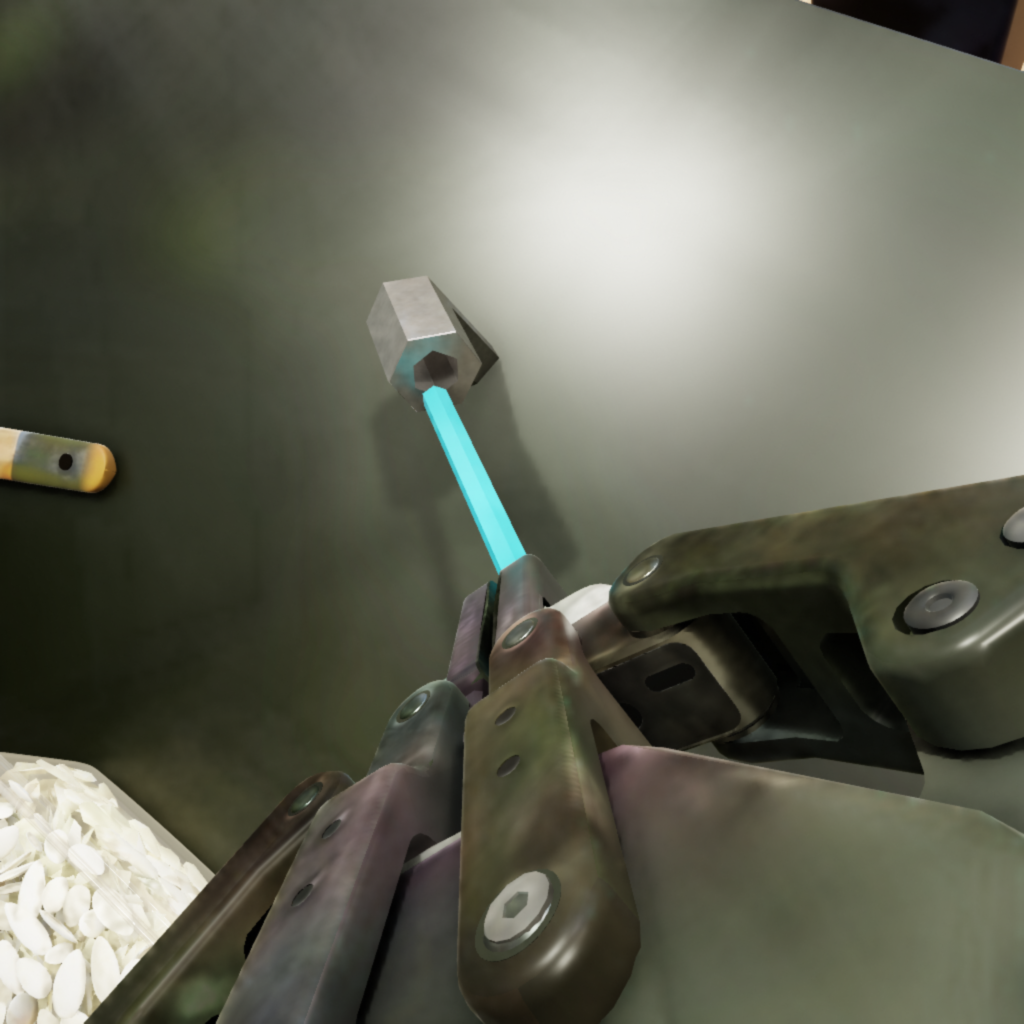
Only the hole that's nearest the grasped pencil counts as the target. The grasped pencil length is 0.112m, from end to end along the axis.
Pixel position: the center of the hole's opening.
(436, 373)
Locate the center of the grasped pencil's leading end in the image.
(435, 397)
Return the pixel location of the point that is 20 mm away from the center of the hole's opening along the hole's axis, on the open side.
(454, 413)
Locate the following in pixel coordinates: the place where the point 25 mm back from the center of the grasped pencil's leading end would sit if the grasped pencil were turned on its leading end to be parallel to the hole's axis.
(458, 450)
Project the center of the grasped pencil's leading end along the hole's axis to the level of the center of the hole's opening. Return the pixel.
(432, 390)
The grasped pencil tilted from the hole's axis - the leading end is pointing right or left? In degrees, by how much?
0°
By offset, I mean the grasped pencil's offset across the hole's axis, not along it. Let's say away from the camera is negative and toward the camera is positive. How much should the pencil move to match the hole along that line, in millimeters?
+4.5 mm
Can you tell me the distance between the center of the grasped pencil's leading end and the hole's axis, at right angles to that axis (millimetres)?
5.3
